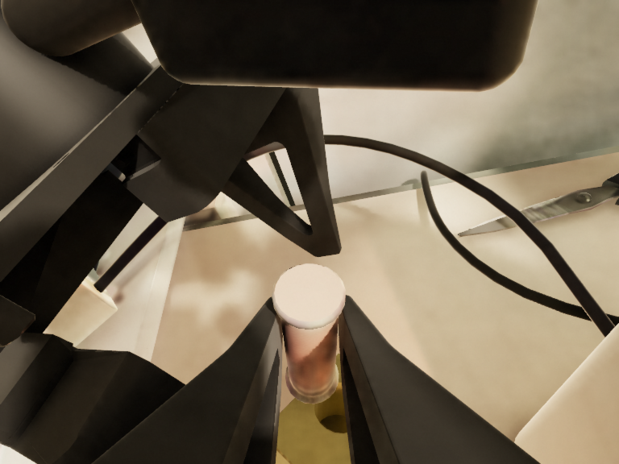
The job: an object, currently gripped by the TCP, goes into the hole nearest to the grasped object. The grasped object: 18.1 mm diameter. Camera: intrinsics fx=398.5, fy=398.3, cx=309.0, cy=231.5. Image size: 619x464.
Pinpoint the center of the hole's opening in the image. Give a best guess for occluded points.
(340, 406)
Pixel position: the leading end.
(312, 377)
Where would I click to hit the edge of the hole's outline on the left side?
(313, 404)
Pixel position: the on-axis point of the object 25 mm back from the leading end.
(310, 343)
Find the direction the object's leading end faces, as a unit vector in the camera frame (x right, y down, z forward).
[0.02, 0.67, 0.74]
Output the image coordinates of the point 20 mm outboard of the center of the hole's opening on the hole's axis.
(342, 377)
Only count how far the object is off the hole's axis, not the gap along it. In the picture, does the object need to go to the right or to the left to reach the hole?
It needs to go to the right.
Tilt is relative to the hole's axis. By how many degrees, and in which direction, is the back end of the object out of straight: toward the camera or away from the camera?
9°, toward the camera
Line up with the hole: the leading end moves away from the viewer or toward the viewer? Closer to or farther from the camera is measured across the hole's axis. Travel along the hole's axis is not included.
away
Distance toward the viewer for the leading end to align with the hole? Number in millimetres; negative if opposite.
-3.6
